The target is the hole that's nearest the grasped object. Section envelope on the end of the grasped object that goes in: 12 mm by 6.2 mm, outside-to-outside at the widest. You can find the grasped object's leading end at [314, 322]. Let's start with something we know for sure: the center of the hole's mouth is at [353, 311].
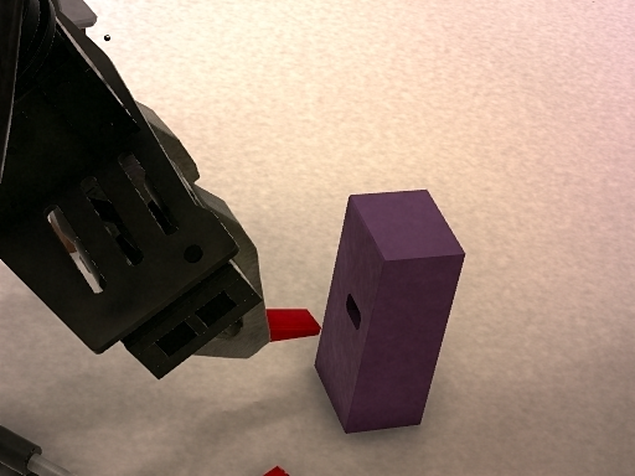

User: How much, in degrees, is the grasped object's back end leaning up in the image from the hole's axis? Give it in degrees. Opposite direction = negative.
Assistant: 1
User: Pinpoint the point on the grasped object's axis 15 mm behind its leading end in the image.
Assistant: [278, 324]
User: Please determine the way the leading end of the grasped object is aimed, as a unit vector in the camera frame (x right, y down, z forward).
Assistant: [0.82, -0.03, 0.58]
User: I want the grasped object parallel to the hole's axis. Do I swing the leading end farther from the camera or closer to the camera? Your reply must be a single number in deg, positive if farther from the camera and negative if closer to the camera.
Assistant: -16
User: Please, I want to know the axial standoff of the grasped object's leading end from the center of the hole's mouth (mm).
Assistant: 12 mm
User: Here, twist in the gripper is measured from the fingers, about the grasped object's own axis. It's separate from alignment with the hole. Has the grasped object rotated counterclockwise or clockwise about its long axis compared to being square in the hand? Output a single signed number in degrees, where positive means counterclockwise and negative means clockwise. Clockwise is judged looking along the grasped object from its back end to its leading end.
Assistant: 0
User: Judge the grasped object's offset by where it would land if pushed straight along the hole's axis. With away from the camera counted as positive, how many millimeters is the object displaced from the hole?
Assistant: 7 mm
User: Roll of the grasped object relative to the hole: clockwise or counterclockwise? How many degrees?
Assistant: Counterclockwise, 2°
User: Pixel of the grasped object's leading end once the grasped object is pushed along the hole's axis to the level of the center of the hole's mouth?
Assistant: [347, 318]
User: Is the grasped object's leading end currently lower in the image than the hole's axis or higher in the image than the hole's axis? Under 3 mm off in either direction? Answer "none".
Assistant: none
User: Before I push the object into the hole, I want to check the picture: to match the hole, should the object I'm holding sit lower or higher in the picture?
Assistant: higher
